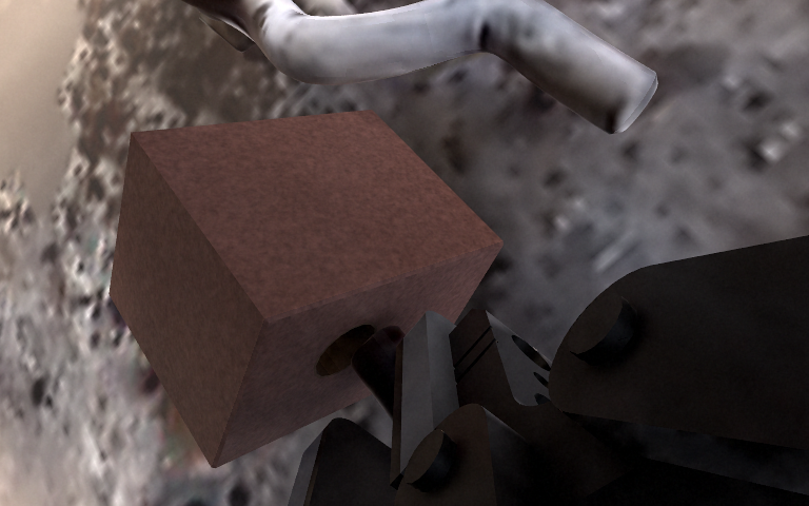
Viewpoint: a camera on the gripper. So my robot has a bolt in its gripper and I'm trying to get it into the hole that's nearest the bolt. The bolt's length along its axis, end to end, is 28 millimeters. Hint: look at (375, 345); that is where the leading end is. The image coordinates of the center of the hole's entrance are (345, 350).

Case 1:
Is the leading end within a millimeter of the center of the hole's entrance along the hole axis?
yes

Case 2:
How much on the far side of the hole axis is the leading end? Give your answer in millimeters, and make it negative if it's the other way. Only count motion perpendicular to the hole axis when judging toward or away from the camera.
5

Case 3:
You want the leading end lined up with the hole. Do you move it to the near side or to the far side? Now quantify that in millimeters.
near side, 5 mm

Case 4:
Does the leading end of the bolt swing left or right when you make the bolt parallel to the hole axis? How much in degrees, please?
left, 1°

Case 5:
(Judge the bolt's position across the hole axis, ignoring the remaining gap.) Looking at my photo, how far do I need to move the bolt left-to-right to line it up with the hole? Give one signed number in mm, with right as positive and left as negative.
-4 mm

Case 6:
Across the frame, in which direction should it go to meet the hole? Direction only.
left

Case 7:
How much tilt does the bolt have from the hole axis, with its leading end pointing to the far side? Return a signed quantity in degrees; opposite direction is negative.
-1

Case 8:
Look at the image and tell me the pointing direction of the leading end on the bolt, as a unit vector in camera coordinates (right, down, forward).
[-0.59, -0.69, 0.42]

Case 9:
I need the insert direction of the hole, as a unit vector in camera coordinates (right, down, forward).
[-0.60, -0.67, 0.43]

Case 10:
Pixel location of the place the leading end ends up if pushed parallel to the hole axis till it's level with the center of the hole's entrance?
(372, 342)

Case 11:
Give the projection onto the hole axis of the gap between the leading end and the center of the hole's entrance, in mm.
1 mm

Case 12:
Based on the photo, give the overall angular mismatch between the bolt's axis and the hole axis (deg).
1°
